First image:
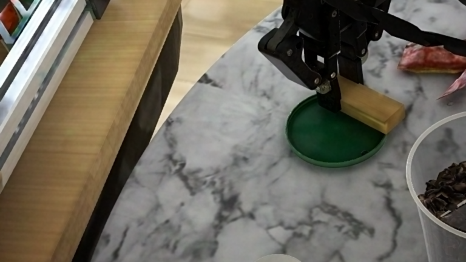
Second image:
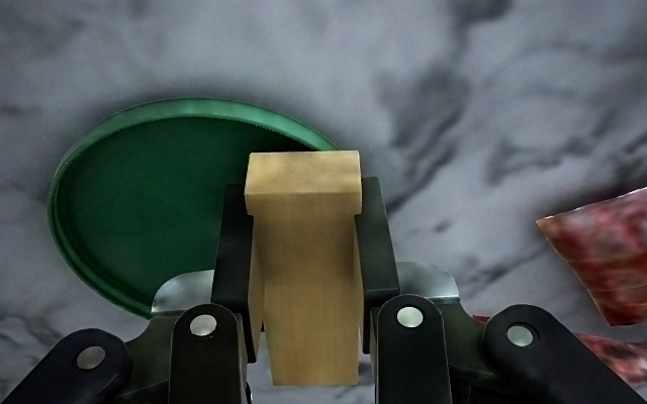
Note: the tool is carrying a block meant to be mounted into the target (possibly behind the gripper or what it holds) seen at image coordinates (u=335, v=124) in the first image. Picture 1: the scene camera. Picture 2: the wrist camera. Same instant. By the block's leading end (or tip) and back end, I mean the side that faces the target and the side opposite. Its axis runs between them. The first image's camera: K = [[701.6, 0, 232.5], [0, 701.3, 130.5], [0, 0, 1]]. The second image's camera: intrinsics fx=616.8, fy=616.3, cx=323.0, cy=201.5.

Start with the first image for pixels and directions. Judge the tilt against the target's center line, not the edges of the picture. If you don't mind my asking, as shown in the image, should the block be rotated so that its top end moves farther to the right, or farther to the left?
Its top end should move 2.1° farther to the right.

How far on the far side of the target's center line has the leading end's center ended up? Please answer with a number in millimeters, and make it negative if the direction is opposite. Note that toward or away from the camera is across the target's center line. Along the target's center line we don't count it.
+14.3

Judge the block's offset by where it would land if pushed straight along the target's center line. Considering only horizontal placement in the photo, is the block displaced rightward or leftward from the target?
It's displaced rightward.

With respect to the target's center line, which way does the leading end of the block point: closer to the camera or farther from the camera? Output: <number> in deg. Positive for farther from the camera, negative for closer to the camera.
-1.5
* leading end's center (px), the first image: (360, 108)
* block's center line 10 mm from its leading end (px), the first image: (359, 99)
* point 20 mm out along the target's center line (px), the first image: (333, 108)
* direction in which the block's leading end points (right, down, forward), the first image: [0.22, 0.70, 0.68]
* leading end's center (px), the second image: (310, 262)
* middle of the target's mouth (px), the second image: (214, 243)
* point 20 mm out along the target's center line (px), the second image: (205, 305)
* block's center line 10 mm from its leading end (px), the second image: (310, 290)
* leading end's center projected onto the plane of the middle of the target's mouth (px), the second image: (310, 254)
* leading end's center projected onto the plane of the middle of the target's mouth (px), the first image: (360, 110)

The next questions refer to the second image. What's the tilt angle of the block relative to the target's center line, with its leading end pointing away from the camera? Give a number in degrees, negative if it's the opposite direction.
+2.4
